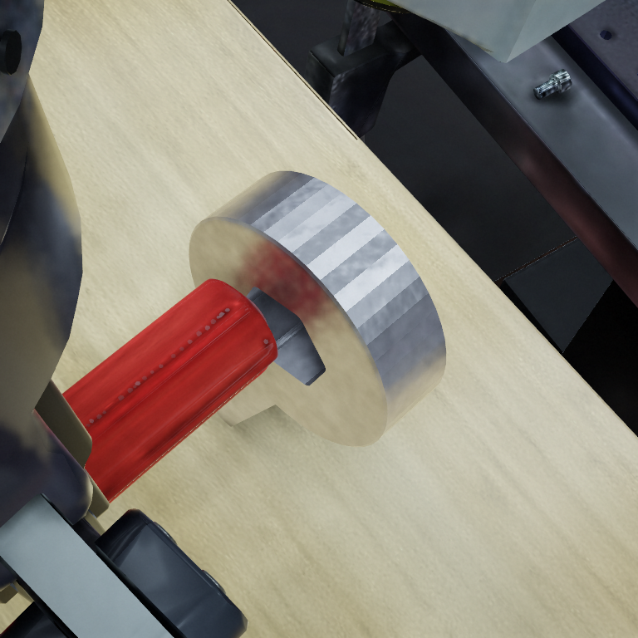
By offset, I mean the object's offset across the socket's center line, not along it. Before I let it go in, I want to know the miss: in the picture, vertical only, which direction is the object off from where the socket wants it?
Up
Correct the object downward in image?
Yes
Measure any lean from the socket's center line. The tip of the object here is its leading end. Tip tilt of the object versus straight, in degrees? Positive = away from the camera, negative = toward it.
-2°
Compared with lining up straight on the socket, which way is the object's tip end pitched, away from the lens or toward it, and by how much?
Toward the lens, 2°
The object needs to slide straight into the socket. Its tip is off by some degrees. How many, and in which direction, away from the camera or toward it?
2 degrees, toward the camera.
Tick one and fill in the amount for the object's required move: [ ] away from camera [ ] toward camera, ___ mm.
Toward camera, 1.4 mm
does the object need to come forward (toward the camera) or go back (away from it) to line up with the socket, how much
forward, 1.4 mm
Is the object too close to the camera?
No.
